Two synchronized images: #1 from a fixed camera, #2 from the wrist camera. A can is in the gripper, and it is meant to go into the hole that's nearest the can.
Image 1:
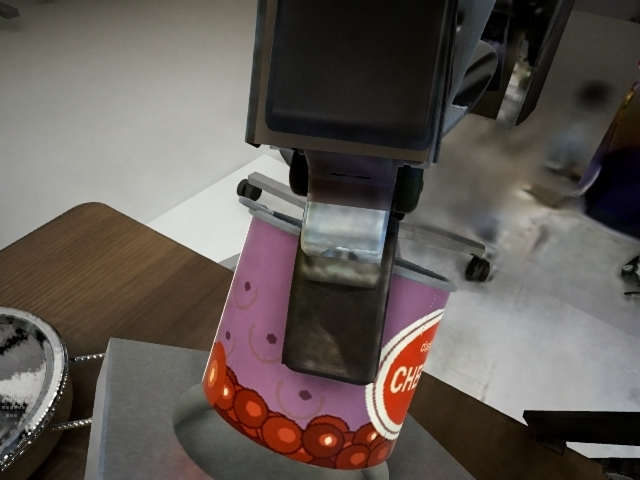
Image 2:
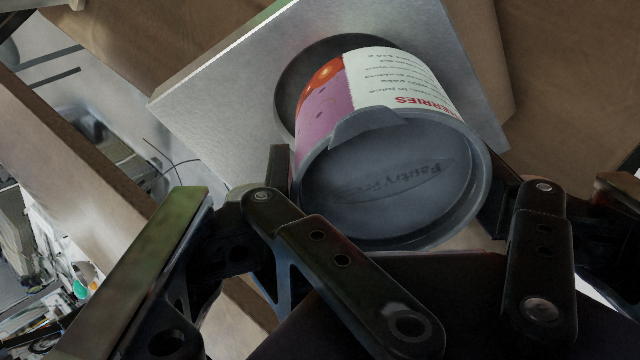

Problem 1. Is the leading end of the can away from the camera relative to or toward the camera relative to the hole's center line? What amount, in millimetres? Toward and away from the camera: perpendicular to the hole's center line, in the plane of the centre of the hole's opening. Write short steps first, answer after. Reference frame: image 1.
Image 1: leading end at (296, 407), hole at (283, 432)
Image 2: leading end at (367, 114), hole at (348, 108)
Let g be the gap along the axis, d the offset away from image 1's camera, and s the offset to the right in image 1
s ≈ 1.3 mm
In image 1 it looks 8.1 mm out along the axis: 0.88 g + 0.47 d = 8.1
In image 2 it looks 7.6 mm across the axis (right is positive): 0.99 d - 0.13 s = 7.6
Solving: g = 5.0 mm, d = 7.8 mm
Answer: away, 7.8 mm
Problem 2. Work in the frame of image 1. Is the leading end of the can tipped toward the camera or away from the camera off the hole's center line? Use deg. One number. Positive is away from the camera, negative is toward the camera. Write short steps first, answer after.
Leading end at (296, 407)
10 mm back along its center line: (307, 378)
If it were straight, that would be at (306, 377)
The difference has a component of 0.3 px away from the camera
At about 1.23 px/mm, that's 0.3 / 1.23 = 0.2 mm
Its tail end leans asin(0.2 / 10) = 1° that way, so its leading end points toward the camera
Answer: -1
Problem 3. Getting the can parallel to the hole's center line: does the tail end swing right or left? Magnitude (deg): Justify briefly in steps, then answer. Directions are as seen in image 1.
Leading end at (296, 407)
10 mm back along its center line: (307, 378)
If it were straight, that would be at (306, 377)
The difference has a component of 1.4 px right
At about 3.24 px/mm, that's 1.4 / 3.24 = 0.4 mm
Its tail end leans asin(0.4 / 10) = 2° that way, so its leading end points left
Answer: left, 2 degrees
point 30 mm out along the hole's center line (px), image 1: (314, 338)
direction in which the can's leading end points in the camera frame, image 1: [-0.35, 0.93, 0.06]
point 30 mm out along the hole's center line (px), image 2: (355, 146)
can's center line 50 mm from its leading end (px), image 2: (389, 193)
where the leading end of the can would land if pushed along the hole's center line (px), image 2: (366, 109)
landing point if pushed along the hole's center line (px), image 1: (291, 422)
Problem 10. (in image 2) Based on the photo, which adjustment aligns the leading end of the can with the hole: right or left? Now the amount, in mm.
left, 7.5 mm
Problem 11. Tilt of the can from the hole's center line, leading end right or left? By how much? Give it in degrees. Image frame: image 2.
left, 1 degree
